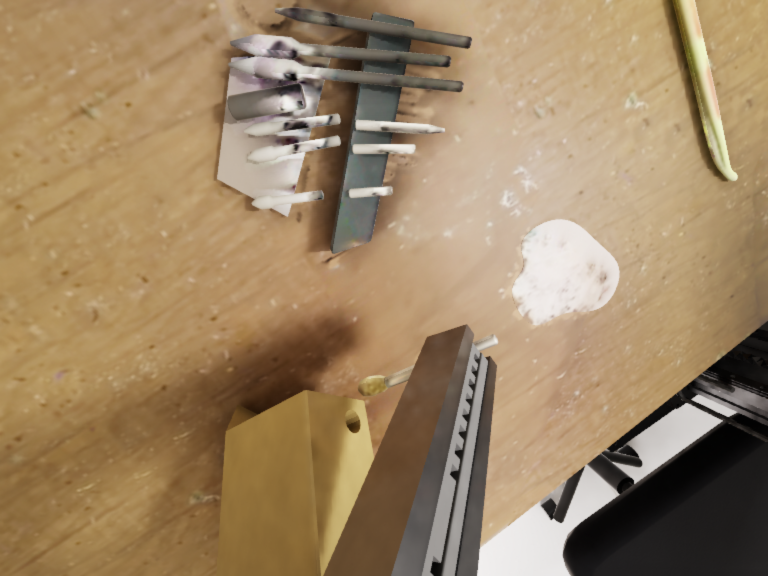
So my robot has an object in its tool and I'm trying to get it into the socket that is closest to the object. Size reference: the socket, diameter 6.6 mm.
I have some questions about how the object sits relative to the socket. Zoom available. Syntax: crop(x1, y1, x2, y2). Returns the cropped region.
crop(310, 340, 420, 450)
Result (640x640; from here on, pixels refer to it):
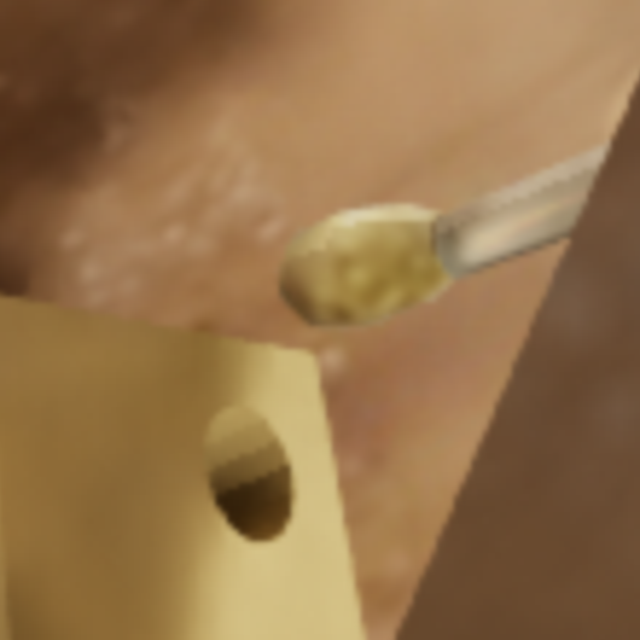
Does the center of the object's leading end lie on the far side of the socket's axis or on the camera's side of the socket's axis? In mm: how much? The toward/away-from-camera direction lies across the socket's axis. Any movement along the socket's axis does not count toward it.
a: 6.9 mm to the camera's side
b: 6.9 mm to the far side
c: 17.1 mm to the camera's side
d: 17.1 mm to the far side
b
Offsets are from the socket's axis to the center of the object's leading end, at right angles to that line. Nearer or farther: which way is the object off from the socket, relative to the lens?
Farther
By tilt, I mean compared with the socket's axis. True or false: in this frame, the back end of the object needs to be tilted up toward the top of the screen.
True
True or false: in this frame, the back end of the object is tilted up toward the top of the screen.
False
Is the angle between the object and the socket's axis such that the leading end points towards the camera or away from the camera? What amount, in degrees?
away, 4°
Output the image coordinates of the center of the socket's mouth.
(250, 473)
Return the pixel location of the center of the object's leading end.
(293, 291)
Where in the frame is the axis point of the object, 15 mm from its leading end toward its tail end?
(515, 202)
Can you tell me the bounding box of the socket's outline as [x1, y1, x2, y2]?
[204, 405, 294, 542]
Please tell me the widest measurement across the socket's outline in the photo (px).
140 px
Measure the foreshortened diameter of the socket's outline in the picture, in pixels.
82 px
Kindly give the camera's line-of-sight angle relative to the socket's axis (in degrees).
52°
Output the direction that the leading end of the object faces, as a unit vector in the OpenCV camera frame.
[-0.77, 0.44, 0.46]
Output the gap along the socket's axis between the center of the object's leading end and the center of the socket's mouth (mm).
1.6 mm
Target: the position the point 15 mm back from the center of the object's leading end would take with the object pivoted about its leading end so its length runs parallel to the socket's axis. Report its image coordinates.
(518, 184)
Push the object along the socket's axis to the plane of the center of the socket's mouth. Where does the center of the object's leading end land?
(271, 302)
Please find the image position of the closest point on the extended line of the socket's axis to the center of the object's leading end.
(274, 462)
